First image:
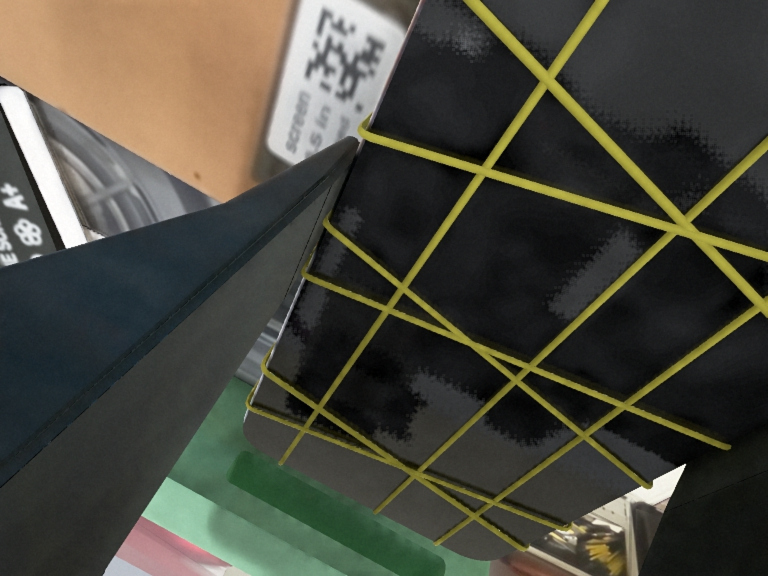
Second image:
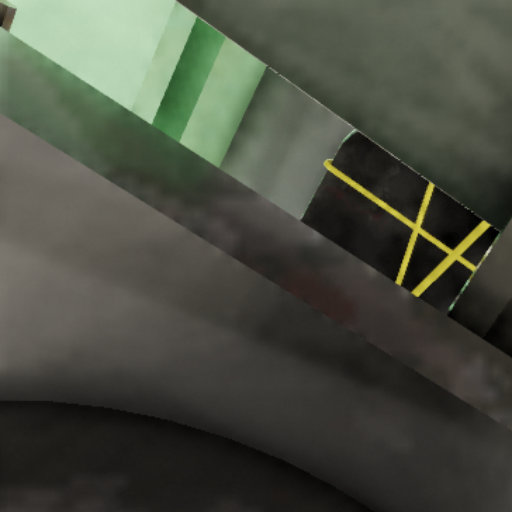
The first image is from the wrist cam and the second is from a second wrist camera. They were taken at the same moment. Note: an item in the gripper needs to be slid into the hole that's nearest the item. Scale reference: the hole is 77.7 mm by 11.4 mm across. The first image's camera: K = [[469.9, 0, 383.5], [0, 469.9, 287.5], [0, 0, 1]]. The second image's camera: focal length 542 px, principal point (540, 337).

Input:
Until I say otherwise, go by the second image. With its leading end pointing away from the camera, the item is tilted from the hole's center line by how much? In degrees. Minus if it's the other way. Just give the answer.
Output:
-1.4

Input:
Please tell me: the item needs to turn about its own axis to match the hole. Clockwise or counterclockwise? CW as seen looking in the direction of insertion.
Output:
clockwise

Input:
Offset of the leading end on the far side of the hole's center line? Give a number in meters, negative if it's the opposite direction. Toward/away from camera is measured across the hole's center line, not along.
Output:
-0.004

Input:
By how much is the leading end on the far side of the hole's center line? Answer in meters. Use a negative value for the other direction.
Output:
-0.004
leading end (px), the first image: (364, 492)
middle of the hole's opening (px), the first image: (338, 520)
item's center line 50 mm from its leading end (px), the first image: (455, 399)
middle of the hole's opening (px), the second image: (147, 175)
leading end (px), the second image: (279, 253)
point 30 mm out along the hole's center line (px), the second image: (274, 251)
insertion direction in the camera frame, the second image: [-0.83, -0.52, -0.18]
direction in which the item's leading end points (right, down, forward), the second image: [-0.82, -0.53, -0.21]
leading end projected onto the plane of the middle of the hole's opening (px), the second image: (139, 169)
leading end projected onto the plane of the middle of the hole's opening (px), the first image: (329, 529)

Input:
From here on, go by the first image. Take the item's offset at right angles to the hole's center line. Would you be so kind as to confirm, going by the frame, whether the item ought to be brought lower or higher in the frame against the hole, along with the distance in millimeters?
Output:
Higher, 3 mm

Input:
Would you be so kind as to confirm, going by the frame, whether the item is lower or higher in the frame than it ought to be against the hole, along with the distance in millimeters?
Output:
Lower, 3 mm

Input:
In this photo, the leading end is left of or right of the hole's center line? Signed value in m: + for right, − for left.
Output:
-0.003
